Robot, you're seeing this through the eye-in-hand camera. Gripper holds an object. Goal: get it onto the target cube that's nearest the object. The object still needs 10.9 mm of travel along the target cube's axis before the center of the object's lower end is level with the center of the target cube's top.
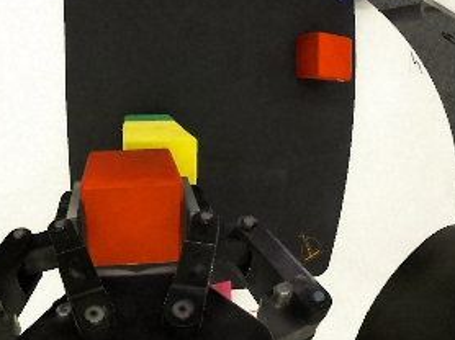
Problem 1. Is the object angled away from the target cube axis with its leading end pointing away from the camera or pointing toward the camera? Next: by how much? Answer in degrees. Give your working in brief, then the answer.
Leading end at [131, 185]
30 mm back along its center line: [132, 208]
If it were straight, that would be at [131, 202]
The difference has a component of 6.8 px away from the camera
At about 1.68 px/mm, that's 6.8 / 1.68 = 4.0 mm
Its tail end leans asin(4.0 / 30) = 8° that way, so its leading end points toward the camera
Final answer: 8° toward

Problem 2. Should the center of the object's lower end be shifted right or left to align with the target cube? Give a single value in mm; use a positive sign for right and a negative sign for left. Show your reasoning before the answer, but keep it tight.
Leading end at [131, 185], target cube at [161, 175]
Gap along the axis ≈ 10.9 mm
Pushed straight on, it lands at [130, 180]
Its miss has a component of 30.8 px left
Scale that way ≈ 1.49 px/mm
Offset = 30.8 / 1.49 = 20.7 mm
Final answer: +20.7

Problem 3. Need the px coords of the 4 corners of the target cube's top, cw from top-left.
[123, 141], [197, 139], [195, 207], [126, 210]
